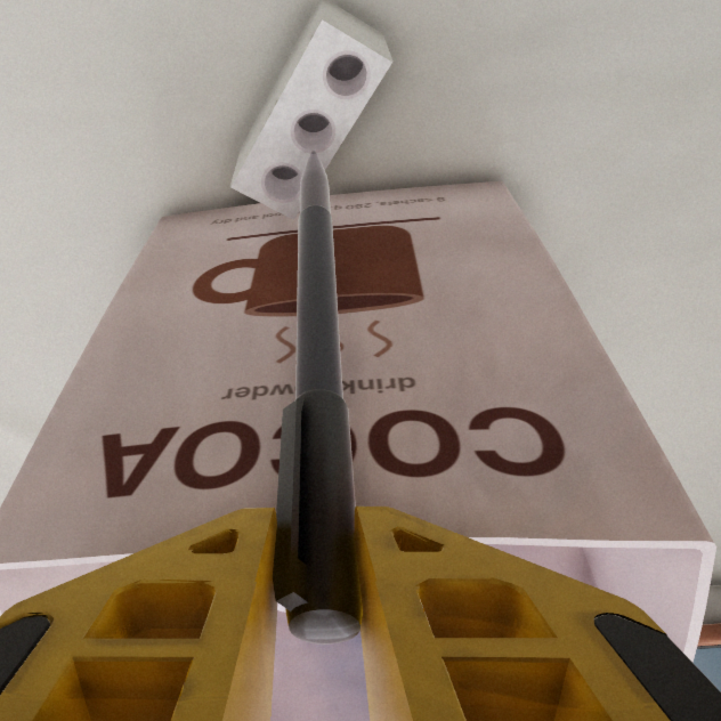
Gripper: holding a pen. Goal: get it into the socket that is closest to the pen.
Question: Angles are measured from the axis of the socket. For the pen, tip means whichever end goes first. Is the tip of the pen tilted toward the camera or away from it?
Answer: toward
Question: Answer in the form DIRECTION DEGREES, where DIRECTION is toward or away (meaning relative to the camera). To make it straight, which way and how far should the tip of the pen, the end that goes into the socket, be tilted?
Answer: away 4
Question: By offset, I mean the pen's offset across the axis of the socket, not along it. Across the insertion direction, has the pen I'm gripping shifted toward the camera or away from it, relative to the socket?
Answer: It has shifted away from the camera.
